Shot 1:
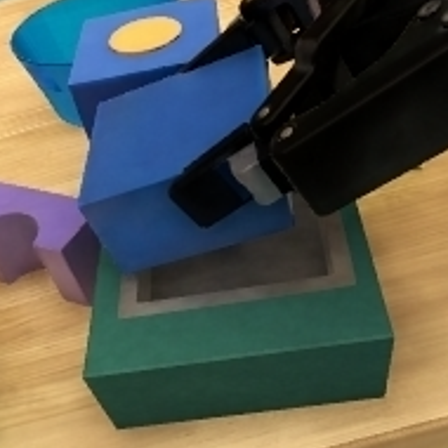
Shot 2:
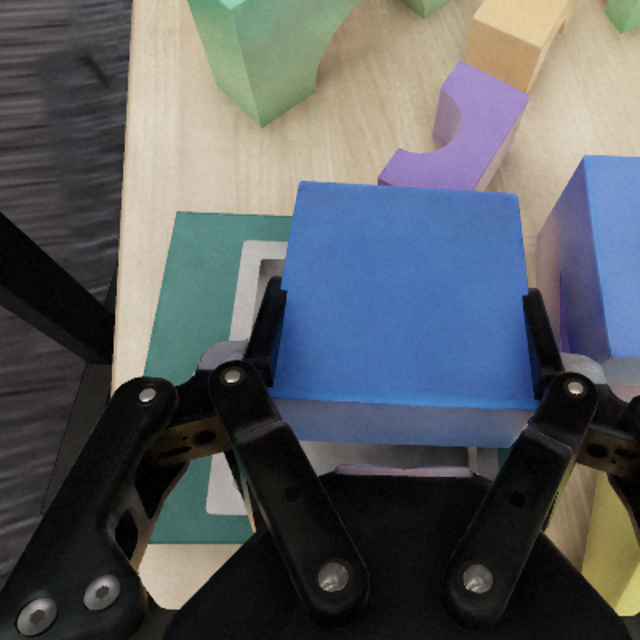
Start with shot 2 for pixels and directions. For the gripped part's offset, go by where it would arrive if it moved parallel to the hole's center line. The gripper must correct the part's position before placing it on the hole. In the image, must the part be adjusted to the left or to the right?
To the left
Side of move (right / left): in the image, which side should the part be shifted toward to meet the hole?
Left
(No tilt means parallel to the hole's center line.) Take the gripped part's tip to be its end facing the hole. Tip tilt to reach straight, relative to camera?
10° away from the camera.
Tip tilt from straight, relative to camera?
10° toward the camera.
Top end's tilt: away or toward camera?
away
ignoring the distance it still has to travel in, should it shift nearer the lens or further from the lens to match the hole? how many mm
nearer the lens, 9.8 mm
